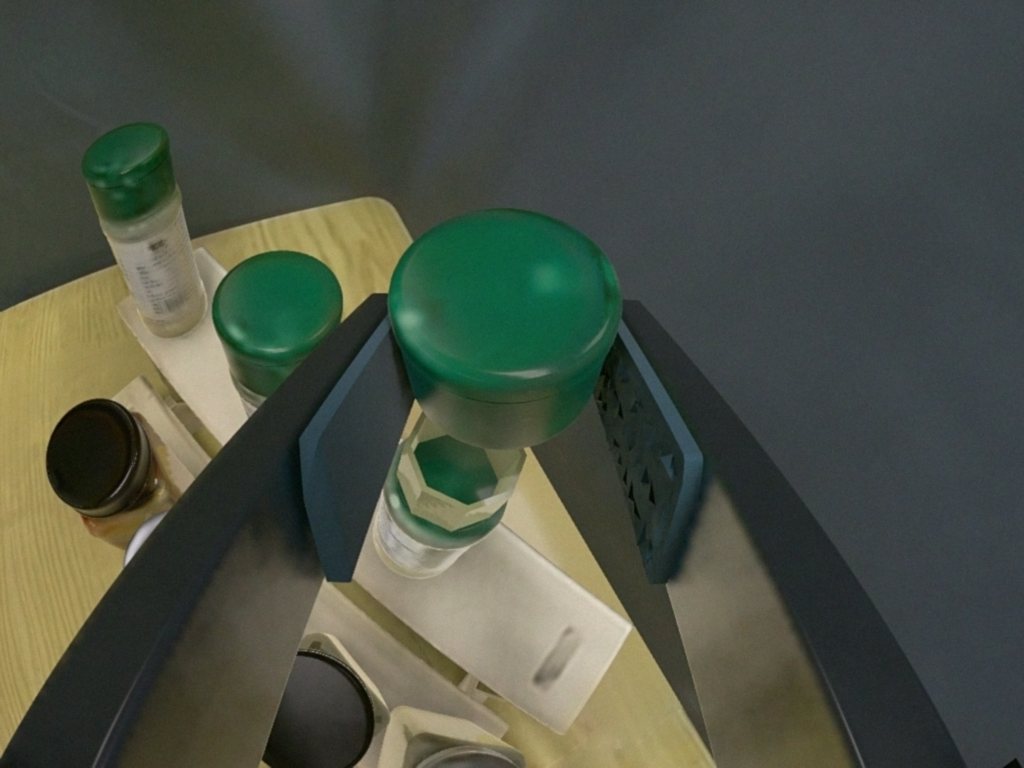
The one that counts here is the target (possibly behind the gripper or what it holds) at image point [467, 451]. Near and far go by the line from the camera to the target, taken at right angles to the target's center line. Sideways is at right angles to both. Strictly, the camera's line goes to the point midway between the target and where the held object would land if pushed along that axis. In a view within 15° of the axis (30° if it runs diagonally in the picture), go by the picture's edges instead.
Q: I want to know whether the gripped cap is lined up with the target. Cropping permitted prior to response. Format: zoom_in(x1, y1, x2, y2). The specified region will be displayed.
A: zoom_in(240, 130, 660, 550)
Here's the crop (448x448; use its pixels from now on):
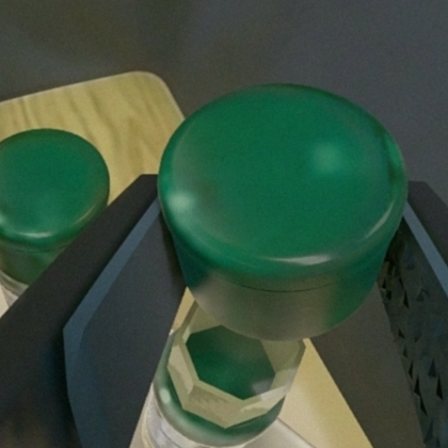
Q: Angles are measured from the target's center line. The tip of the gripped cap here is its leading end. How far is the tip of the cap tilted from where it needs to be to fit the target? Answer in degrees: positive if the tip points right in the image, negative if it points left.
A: +13°
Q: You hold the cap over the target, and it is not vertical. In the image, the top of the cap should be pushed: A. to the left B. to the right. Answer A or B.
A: B
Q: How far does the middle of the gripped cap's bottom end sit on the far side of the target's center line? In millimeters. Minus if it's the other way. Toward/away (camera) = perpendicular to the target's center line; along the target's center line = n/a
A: 4.8
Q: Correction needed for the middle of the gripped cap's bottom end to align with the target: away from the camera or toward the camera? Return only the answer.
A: Toward
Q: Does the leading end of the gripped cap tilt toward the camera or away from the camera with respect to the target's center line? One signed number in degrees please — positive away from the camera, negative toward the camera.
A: 7
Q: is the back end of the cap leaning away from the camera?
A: no
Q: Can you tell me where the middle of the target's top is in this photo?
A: (242, 342)
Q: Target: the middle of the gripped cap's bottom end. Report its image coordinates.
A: (280, 249)
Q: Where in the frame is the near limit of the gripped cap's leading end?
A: (236, 333)
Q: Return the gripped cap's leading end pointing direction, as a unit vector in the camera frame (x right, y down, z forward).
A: [-0.03, 0.49, 0.87]
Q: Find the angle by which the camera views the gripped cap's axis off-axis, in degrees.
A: 32°
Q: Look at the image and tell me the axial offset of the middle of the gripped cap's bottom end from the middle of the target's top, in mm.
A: 30.0 mm
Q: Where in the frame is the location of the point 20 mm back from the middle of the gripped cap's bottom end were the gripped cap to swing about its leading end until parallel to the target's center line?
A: (319, 177)
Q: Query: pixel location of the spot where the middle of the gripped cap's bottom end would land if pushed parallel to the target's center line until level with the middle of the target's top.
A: (242, 320)
